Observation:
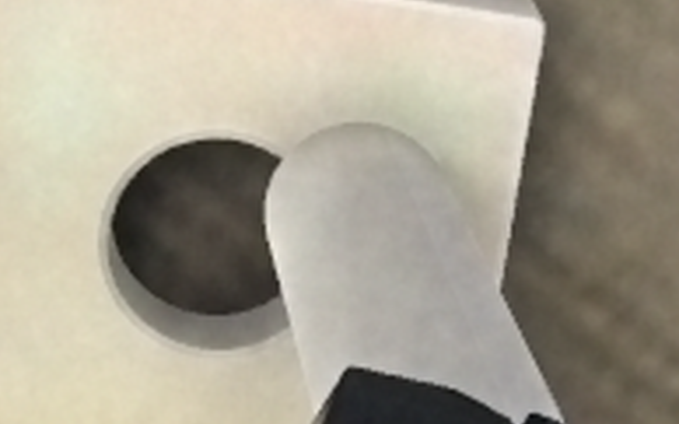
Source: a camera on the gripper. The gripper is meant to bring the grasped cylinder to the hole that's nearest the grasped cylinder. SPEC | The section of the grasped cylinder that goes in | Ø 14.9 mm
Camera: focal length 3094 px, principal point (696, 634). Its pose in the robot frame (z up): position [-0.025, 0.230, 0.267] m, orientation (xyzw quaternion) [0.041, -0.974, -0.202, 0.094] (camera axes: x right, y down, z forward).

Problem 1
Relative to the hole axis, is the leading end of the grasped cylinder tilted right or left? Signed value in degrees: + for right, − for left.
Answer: -1

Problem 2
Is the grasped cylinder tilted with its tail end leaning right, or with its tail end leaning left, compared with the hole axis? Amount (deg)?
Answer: Right, 1°

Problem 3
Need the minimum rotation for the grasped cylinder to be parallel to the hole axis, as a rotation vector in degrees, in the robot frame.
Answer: [-1, 1, 0]

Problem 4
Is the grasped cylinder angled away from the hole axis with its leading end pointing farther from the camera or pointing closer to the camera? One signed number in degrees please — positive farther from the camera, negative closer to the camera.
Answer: 1

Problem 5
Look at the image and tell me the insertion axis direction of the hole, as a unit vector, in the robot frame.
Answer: [0.00, 0.00, -1.00]

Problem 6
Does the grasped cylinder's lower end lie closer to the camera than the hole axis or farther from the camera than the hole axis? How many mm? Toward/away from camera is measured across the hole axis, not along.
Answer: Closer, 1.3 mm

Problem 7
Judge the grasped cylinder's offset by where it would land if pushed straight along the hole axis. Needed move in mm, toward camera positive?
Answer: -1.3 mm

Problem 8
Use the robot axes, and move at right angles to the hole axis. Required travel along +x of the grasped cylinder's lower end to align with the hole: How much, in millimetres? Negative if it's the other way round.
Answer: 10.7

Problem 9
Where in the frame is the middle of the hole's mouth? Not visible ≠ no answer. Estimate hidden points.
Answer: (218, 246)

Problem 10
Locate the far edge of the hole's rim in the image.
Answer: (237, 349)

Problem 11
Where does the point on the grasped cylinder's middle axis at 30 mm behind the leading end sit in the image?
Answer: (393, 326)

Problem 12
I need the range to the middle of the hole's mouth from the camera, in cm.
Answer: 25.0 cm

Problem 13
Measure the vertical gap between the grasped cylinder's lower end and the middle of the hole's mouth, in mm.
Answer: 1.0 mm

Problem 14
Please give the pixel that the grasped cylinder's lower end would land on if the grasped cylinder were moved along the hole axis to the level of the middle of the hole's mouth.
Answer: (357, 209)

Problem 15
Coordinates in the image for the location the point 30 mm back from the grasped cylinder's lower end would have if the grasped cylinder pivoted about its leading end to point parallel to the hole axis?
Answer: (387, 332)
